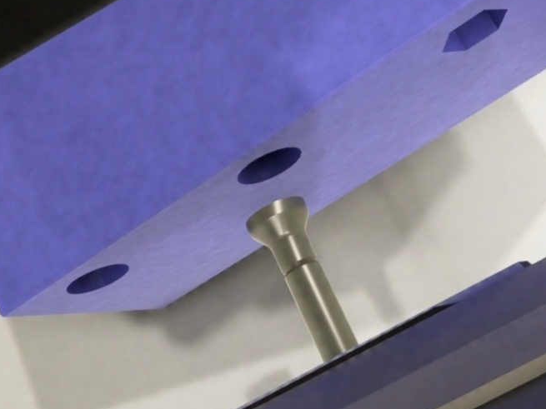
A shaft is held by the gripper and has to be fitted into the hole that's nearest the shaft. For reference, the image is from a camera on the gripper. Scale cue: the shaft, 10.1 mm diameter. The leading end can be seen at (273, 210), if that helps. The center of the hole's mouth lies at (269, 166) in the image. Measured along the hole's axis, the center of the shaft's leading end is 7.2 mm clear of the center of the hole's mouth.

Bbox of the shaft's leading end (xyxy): [244, 193, 302, 226]
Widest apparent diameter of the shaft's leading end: 64 px
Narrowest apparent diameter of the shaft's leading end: 20 px
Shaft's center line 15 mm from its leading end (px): (313, 293)
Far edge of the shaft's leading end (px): (278, 219)
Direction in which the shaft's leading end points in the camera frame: [-0.43, -0.85, 0.32]
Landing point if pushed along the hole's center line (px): (255, 172)
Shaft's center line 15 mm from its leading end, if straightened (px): (313, 293)

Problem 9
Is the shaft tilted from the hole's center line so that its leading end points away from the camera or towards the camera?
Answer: Away
